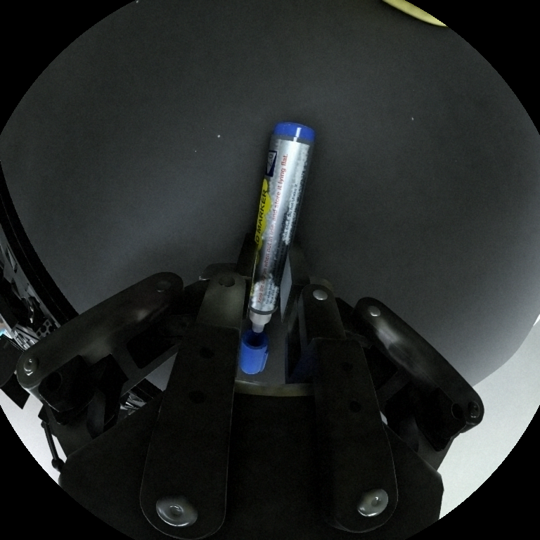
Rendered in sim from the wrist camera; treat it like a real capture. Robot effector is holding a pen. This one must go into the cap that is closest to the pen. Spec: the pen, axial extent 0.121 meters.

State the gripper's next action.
It's lined up and straight, so guide it straight in.
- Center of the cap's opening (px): (255, 338)
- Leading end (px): (256, 334)
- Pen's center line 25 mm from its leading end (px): (261, 307)
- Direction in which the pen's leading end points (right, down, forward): [-0.16, 0.83, 0.53]
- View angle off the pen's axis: 40 degrees
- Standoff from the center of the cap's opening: 2.0 mm
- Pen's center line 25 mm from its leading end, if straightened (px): (261, 307)
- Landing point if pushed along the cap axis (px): (256, 336)
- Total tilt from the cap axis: 1 degree
